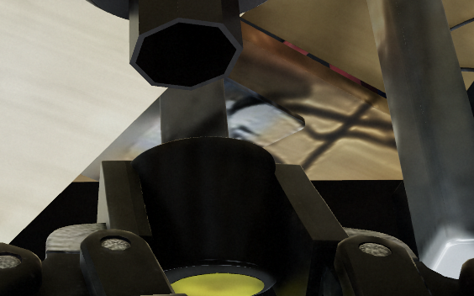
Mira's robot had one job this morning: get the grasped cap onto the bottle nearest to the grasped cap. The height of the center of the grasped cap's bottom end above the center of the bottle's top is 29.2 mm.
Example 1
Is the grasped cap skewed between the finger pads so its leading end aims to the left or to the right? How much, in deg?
0°

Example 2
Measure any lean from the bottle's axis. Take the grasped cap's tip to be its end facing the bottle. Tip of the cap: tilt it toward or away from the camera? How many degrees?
Away, 7°

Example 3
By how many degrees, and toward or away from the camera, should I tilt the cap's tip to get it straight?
7 degrees, away from the camera.

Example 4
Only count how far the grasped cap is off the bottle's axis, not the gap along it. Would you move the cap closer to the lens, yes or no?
Yes

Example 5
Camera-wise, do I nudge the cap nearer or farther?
nearer
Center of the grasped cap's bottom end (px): (199, 170)
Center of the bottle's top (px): (185, 56)
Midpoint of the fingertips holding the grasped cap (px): (195, 203)
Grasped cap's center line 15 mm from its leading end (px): (203, 234)
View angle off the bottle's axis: 50°
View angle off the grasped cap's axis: 65°
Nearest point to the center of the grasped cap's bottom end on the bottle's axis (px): (190, 160)
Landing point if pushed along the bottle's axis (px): (193, 66)
